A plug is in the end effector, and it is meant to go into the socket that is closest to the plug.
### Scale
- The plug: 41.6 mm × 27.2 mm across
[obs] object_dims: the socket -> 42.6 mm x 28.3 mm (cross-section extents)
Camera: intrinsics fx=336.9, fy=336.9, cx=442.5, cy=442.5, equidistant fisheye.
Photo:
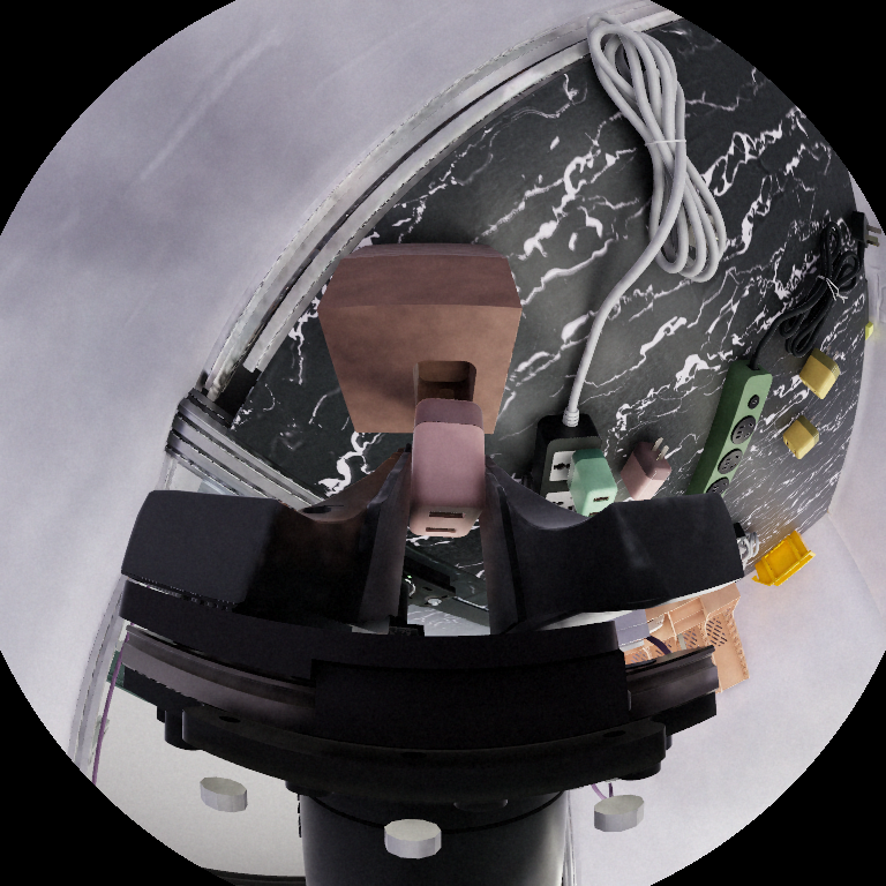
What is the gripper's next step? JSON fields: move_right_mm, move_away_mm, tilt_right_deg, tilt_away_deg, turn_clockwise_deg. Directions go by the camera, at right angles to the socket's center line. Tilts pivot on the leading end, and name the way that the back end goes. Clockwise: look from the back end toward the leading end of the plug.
{"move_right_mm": -0.5, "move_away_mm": -0.3, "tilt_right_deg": 0, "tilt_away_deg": 0, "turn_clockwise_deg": -6}
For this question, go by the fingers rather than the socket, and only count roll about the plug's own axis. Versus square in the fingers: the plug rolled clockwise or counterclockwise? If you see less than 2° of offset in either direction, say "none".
Clockwise
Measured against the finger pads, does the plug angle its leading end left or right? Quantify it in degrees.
1° right
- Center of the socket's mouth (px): (444, 392)
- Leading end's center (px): (445, 398)
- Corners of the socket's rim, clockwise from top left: (412, 360), (477, 361), (470, 419), (416, 418)
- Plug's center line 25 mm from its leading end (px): (444, 443)
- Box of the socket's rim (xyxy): [412, 360, 477, 419]
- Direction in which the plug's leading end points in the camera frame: [0.01, -0.84, 0.54]
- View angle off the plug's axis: 50°
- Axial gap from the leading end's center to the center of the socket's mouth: 3.2 mm
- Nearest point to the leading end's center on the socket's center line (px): (444, 398)
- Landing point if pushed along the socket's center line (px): (445, 393)
